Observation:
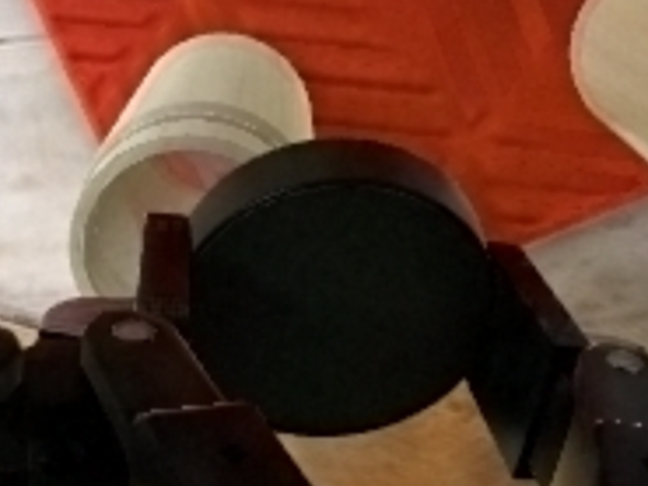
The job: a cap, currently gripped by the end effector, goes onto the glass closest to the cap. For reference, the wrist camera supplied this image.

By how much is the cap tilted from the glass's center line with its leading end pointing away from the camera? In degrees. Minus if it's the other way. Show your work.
Leading end at (330,274)
10 mm back along its center line: (335,312)
If it were straight, that would be at (332,299)
The difference has a component of 14.0 px further from the camera
At about 5.98 px/mm, that's 14.0 / 5.98 = 2.3 mm
Its back end leans asin(2.3 / 10) = 13° that way, so its leading end points nearer to the camera
Final answer: -13
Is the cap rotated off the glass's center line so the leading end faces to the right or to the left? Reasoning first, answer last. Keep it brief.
Leading end at (330,274)
10 mm back along its center line: (335,312)
If it were straight, that would be at (332,299)
The difference has a component of 4.5 px to the right
At about 6.51 px/mm, that's 4.5 / 6.51 = 0.7 mm
Its back end leans asin(0.7 / 10) = 4° that way, so its leading end points to the left
Final answer: left
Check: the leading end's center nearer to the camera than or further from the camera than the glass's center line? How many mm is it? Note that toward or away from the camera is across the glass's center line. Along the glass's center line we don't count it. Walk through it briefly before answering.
Leading end at (330,274), glass at (190,254)
Gap along the axis ≈ 17.9 mm
Pushed straight on, it lands at (326,235)
Its miss has a component of 29.0 px nearer to the camera
Scale that way ≈ 5.23 px/mm
Offset = 29.0 / 5.23 = 5.5 mm
Final answer: 5.5 mm nearer
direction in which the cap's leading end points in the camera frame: [0.09, -0.46, 0.88]
